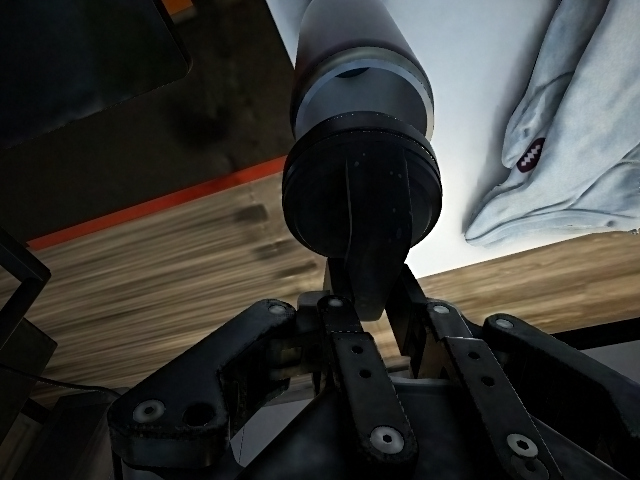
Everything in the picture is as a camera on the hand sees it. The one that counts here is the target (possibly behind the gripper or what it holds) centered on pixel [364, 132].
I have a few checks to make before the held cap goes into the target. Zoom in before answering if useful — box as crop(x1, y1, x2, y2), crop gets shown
crop(200, 0, 540, 340)
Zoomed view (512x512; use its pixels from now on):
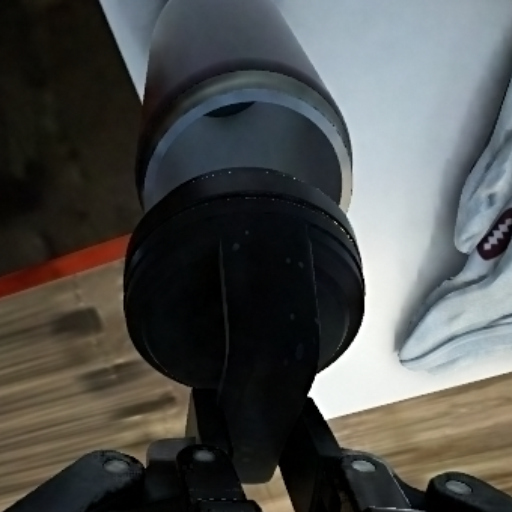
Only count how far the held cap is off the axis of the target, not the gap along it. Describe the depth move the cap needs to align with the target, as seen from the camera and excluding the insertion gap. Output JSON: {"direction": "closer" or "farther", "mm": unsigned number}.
{"direction": "closer", "mm": 6}
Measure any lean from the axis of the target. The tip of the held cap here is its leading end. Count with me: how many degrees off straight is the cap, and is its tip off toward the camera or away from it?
10 degrees, toward the camera.
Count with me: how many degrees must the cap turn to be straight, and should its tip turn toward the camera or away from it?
10 degrees, away from the camera.
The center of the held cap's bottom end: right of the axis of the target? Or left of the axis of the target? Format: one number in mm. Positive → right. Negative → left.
-6
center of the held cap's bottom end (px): (238, 255)
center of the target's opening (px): (247, 198)
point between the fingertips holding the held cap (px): (245, 422)
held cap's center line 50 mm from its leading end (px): (246, 367)
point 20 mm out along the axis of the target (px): (252, 224)
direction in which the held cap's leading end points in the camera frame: [0.01, -0.77, 0.64]
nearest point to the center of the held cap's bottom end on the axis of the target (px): (254, 235)
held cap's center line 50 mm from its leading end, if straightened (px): (252, 345)
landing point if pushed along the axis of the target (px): (233, 217)
